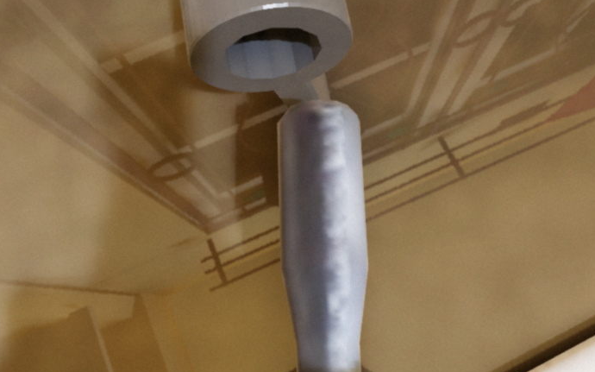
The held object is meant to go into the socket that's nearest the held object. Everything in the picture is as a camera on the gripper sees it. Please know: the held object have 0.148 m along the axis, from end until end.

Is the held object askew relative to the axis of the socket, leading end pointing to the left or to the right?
Right
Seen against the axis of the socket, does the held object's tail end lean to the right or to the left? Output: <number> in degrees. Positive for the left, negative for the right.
+8
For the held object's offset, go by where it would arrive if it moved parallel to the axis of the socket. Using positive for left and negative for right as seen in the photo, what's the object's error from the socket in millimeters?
-7 mm
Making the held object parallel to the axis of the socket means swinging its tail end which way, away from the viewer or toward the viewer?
Toward
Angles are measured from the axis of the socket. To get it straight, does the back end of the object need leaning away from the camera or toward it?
Toward the camera
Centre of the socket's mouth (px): (272, 55)
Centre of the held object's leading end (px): (317, 110)
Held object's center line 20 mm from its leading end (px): (322, 206)
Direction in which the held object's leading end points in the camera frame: [-0.04, -0.98, 0.21]
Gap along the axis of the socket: 14 mm
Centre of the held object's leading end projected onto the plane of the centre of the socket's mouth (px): (305, 50)
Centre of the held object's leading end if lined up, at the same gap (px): (283, 116)
